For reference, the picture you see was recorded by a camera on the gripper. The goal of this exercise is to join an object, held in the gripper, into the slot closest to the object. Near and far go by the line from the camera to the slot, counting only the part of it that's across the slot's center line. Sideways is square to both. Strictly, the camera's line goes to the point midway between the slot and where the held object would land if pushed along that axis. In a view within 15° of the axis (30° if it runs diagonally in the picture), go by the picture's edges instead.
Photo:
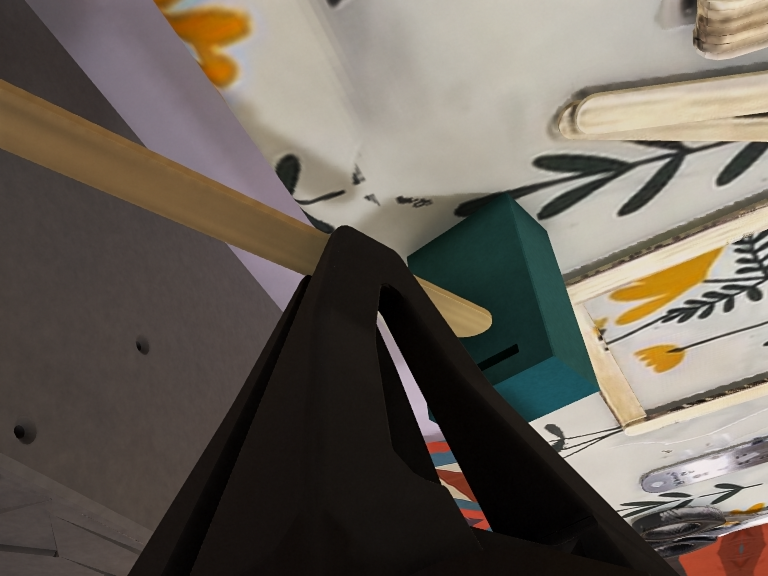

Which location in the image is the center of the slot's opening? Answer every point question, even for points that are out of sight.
[495, 359]

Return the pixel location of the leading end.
[482, 329]

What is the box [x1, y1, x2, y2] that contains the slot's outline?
[473, 343, 519, 374]

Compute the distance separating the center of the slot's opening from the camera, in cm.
15.9 cm

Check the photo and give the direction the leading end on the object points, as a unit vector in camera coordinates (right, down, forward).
[0.75, 0.33, 0.57]

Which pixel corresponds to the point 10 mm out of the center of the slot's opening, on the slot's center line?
[471, 342]

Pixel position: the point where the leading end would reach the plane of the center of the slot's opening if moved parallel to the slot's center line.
[506, 346]

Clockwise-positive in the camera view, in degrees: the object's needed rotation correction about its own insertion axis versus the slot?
-8°

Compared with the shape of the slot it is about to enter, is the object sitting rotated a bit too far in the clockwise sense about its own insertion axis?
Yes

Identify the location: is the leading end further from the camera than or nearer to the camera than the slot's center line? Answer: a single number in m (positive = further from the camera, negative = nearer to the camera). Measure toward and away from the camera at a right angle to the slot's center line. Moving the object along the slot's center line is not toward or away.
-0.0004

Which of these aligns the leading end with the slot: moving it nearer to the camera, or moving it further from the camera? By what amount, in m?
further, 0.0004 m

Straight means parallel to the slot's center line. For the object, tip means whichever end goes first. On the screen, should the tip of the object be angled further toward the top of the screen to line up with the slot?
No

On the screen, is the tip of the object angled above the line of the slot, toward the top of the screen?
Yes

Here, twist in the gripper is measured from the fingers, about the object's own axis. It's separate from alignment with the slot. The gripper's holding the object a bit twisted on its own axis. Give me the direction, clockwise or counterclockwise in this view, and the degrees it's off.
Clockwise, 11°

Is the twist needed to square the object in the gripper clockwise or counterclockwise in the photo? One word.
counterclockwise

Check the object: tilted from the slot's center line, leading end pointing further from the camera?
no
